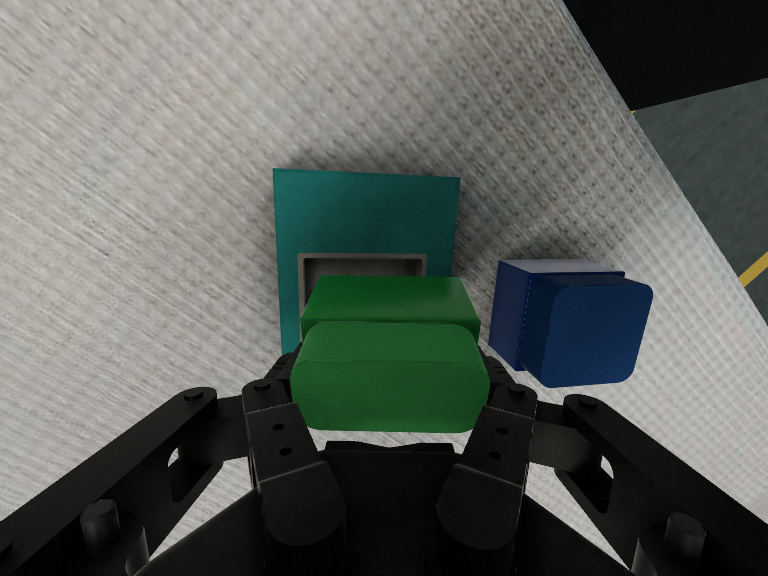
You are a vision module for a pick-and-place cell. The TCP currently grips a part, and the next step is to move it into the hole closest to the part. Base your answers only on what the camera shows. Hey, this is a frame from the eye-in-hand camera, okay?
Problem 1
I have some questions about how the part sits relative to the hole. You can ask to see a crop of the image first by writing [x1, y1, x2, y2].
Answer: [210, 220, 500, 510]
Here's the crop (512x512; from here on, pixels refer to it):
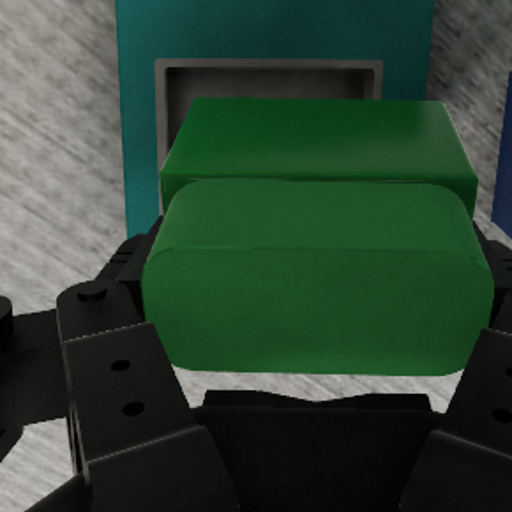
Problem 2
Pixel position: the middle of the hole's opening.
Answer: (270, 166)
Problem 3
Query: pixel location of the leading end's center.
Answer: (317, 205)
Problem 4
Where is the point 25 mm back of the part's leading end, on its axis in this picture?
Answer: (316, 264)
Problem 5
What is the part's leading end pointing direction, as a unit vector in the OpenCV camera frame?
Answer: [0.02, -0.42, 0.91]
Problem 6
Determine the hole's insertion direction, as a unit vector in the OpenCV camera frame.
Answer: [-0.17, -0.28, 0.94]
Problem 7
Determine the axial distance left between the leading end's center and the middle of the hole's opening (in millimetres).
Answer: 32
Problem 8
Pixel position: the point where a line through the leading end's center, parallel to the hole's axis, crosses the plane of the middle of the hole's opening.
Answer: (299, 164)
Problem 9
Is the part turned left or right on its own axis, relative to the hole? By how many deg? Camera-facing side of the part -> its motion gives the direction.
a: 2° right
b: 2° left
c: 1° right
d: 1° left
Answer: b
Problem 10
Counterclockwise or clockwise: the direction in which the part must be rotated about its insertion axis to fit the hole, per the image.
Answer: clockwise
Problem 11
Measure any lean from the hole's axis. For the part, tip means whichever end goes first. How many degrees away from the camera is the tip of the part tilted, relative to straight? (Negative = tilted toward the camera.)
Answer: -5°
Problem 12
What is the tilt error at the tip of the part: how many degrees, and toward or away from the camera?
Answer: 5° toward the camera
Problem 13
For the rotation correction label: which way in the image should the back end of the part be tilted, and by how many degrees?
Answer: Right, 13°
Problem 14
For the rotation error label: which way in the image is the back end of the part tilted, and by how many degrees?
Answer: Left, 13°
